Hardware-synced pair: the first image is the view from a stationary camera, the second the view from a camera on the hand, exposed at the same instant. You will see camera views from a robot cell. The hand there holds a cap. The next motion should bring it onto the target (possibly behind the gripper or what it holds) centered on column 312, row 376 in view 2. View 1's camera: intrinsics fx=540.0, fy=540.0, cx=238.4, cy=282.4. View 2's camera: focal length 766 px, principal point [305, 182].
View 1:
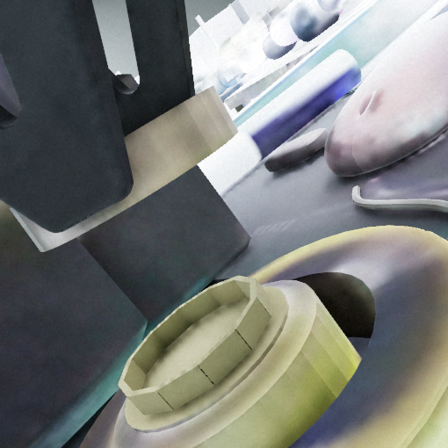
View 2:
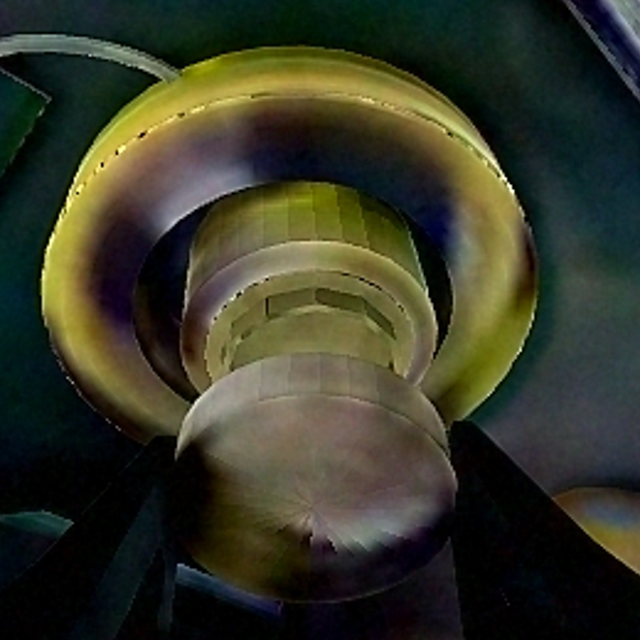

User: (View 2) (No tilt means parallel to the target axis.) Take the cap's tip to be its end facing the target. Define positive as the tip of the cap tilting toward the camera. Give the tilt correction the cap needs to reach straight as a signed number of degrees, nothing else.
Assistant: 5

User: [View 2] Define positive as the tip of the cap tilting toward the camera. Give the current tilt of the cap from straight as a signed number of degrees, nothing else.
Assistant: -5

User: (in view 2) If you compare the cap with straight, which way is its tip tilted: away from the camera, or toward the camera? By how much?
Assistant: Away from the camera, 5 degrees

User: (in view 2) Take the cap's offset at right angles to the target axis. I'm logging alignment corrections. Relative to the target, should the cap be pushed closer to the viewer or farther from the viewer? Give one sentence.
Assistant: It should be pushed farther from the viewer.

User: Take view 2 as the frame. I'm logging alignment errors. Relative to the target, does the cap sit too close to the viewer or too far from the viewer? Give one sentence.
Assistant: It sits too close to the viewer.

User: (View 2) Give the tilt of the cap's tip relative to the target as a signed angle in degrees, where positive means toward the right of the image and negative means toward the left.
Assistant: +3°

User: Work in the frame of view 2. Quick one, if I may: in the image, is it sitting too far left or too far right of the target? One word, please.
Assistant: left

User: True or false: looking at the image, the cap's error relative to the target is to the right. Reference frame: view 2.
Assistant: False
